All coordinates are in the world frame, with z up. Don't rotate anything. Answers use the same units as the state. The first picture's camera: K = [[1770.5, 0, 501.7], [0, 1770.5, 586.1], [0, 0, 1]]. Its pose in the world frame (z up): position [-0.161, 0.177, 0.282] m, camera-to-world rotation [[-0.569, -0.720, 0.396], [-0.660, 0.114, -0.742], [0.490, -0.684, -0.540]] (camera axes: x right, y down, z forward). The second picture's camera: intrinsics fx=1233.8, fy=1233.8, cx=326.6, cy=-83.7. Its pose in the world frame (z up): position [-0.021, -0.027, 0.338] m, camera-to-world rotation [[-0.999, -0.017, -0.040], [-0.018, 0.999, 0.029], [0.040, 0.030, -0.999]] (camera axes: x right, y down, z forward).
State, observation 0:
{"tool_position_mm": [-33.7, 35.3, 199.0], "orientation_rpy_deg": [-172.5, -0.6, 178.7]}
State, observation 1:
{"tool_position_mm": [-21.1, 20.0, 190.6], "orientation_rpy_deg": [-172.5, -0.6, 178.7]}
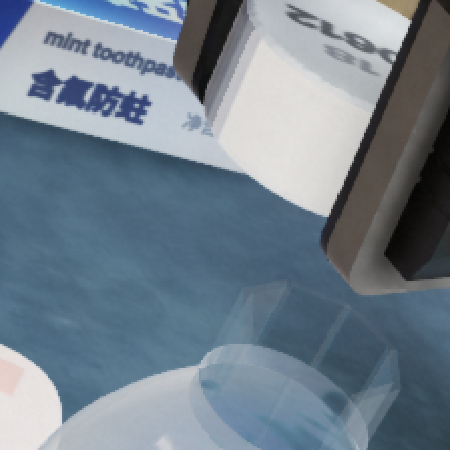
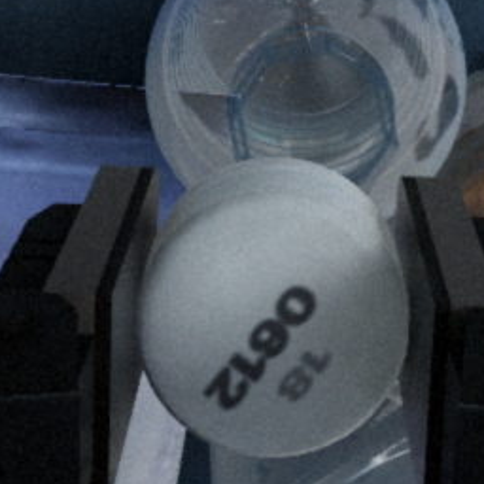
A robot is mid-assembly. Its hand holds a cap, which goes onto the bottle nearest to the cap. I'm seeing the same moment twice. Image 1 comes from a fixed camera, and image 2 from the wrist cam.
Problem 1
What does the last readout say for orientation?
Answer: [-172.5, -0.6, 178.7]

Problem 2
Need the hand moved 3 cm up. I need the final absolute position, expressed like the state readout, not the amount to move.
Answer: [-21.1, 20.0, 220.6]

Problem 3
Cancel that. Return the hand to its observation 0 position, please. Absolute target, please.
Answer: [-33.7, 35.3, 199.0]
